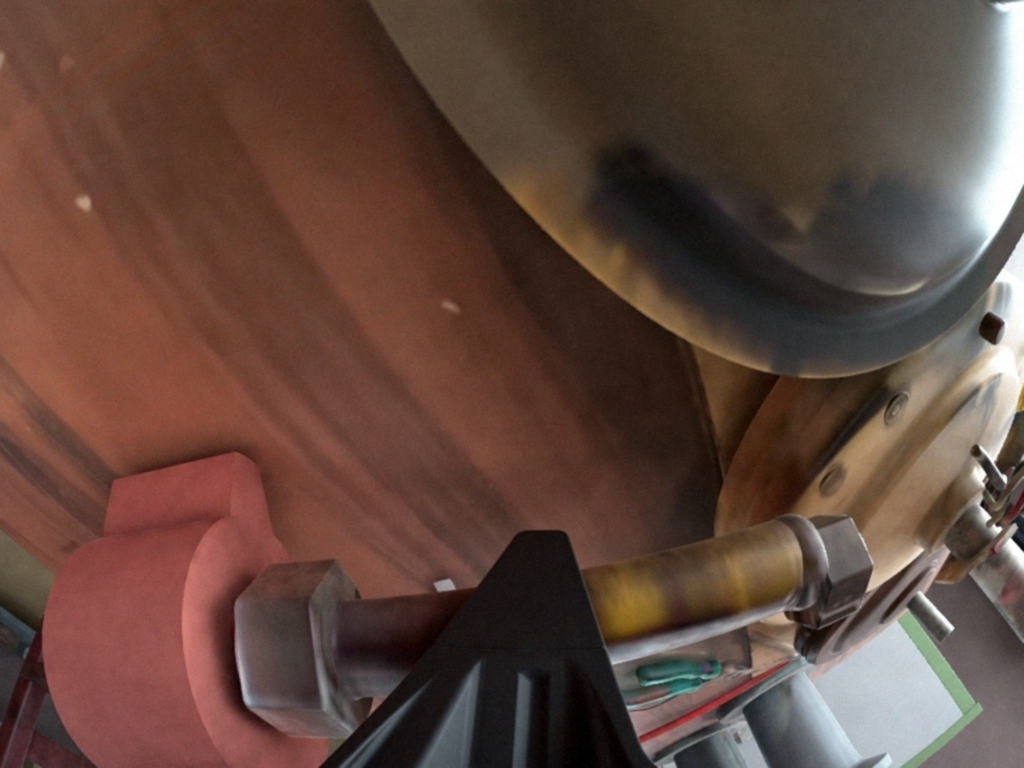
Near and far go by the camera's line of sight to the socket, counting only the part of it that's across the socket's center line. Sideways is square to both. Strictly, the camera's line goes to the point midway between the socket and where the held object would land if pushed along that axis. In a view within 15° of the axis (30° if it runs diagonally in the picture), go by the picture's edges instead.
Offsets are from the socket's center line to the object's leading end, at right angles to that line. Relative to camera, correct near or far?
Far
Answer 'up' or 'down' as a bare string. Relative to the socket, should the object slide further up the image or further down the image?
down
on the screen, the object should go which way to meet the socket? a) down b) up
a
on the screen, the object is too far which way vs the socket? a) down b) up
b
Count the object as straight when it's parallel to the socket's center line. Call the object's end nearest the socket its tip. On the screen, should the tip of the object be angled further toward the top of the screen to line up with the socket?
No
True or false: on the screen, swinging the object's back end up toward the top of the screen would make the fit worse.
False
